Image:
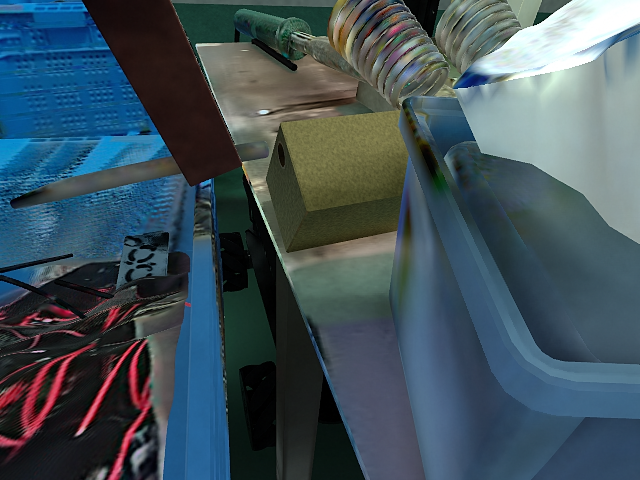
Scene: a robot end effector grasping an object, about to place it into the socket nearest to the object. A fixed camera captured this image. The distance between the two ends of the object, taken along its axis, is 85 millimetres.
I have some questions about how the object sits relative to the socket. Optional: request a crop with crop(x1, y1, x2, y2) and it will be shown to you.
crop(210, 90, 310, 190)
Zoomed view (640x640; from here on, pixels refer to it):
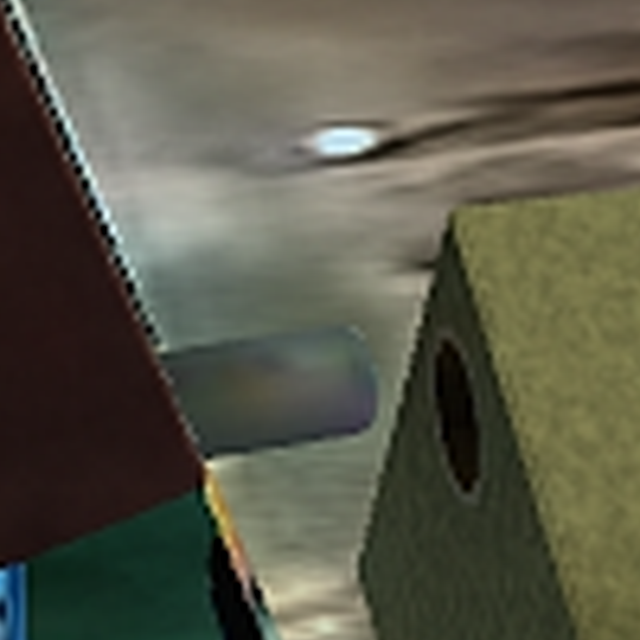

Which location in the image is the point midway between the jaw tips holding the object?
[7, 449]

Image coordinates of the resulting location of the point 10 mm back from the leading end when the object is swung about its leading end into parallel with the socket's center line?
[202, 394]

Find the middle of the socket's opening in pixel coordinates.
[456, 416]

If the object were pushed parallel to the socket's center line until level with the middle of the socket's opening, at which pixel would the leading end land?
[459, 363]

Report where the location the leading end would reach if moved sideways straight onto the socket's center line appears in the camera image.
[373, 427]

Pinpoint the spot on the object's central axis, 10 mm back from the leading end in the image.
[203, 407]

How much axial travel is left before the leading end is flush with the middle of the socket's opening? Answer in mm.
5.0 mm

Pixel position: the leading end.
[375, 373]

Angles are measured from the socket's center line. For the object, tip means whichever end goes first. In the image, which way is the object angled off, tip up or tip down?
Tip up

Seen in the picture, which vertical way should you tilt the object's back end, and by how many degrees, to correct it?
Up, 4.1°
